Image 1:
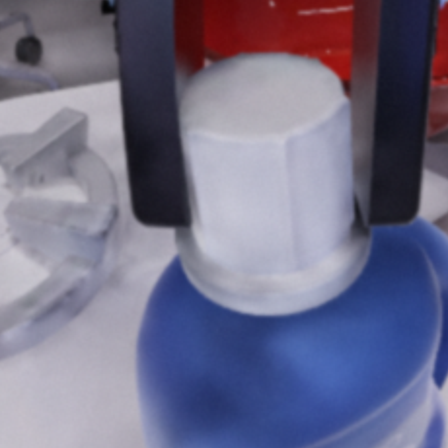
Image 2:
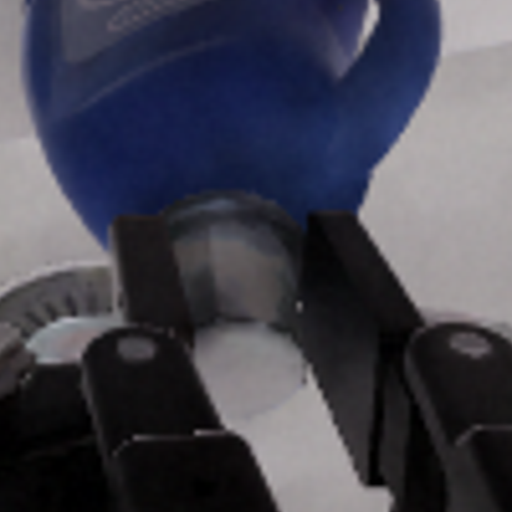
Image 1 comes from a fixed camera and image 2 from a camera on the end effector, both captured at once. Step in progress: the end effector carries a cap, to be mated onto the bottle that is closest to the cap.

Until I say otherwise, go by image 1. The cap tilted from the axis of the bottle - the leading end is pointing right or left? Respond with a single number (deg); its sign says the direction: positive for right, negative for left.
+1
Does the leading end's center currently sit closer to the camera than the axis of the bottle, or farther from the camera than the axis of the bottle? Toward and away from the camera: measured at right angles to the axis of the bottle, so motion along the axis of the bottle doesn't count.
Closer
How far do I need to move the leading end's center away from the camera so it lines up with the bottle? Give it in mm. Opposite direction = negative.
+2.1
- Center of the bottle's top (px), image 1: (286, 251)
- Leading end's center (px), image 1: (274, 240)
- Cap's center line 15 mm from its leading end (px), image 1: (264, 152)
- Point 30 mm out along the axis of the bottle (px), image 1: (276, 65)
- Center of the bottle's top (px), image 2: (227, 228)
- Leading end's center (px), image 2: (220, 257)
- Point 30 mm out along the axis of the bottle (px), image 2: (252, 371)
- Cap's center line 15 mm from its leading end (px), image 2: (228, 327)
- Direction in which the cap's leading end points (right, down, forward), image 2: [0.04, -0.58, 0.82]
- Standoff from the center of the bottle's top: 4.4 mm
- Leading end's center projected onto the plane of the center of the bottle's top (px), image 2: (217, 238)
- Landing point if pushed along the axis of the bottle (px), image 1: (276, 262)
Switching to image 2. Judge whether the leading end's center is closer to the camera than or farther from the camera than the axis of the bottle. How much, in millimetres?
1.8 mm farther
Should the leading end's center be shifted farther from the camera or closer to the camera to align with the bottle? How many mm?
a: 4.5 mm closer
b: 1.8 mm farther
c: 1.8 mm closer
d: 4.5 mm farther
c
